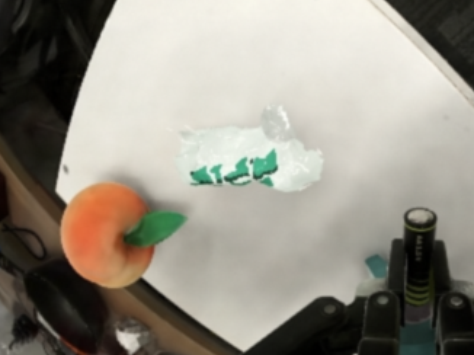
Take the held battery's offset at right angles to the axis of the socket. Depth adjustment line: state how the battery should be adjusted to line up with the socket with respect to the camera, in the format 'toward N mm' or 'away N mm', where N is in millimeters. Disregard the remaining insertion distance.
away 3.1 mm
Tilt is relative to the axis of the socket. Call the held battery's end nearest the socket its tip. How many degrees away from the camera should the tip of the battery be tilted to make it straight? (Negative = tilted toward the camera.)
-5.1°
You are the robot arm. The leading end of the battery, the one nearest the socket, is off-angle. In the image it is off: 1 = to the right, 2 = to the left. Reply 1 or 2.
2
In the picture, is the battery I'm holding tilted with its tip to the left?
Yes
